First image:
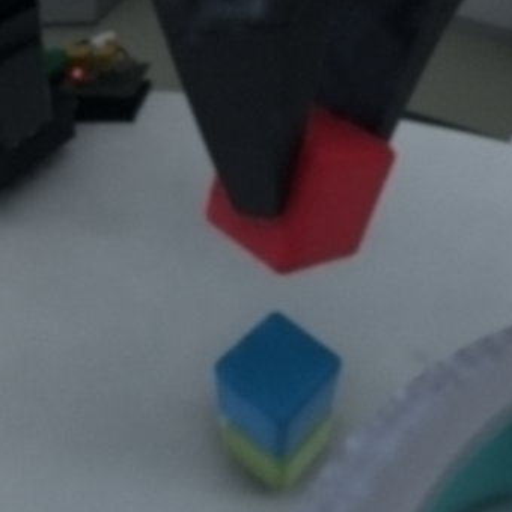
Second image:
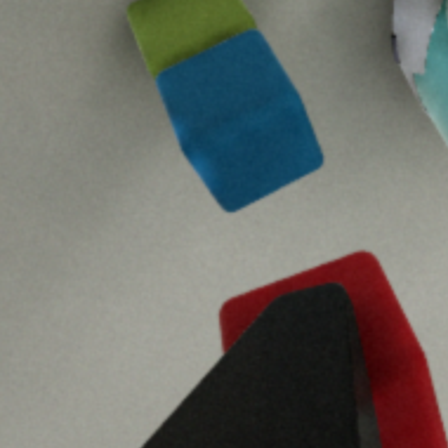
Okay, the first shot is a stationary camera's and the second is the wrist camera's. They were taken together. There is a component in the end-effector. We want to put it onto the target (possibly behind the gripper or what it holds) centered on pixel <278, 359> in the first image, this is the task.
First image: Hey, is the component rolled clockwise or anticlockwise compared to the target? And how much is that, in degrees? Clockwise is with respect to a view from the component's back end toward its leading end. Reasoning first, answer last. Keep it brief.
Across its leading end, its midline runs from (242, 213) to (321, 269)
Matched to the target, that would run from (238, 214) to (325, 268)
So it's rolled about 6° clockwise
Final answer: Clockwise, 6°
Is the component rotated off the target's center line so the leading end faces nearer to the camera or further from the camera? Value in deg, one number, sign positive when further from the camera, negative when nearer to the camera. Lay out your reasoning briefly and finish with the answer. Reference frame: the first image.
If it were straight, the component would be seen about 45° from end-on
It's seen about 65° from end-on
Its back end leans 65 - 45 = 20° further from the camera, so its leading end points nearer to the camera
Final answer: -20
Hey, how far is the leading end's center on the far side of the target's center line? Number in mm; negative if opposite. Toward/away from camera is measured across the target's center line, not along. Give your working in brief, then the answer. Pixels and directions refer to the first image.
The first image: leading end at (279, 240), target at (278, 359)
The second image: leading end at (312, 321), target at (262, 162)
Let g be the gap along the axis, d the offset away from the first image's camera, and s the offset to the right in the first image
s ≈ -2.1 mm
In the first image it looks 24.8 mm out along the axis: 0.55 g + 0.83 d + 0.01 s = 24.8
In the second image it looks 28.0 mm out along the axis: 0.77 g - 0.49 d - 0.41 s = 28.0
Solving: g = 38.2 mm, d = 4.6 mm
Final answer: +4.6
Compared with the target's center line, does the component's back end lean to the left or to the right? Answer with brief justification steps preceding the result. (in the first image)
Leading end at (279, 240)
20 mm back along its center line: (308, 151)
If it were straight, that would be at (289, 164)
The difference has a component of 17.4 px to the right
At about 5.16 px/mm, that's 17.4 / 5.16 = 3.4 mm
Its back end leans asin(3.4 / 20) = 10° that way, so its leading end points to the left
Final answer: Right
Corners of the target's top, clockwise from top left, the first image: (211, 363), (276, 305), (344, 356), (282, 421)
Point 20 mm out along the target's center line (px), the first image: (282, 311)
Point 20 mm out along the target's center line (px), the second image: (298, 234)
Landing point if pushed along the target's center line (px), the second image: (239, 165)
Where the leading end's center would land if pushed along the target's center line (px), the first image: (271, 345)
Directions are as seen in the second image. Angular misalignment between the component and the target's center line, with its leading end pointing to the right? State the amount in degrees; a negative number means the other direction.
+5
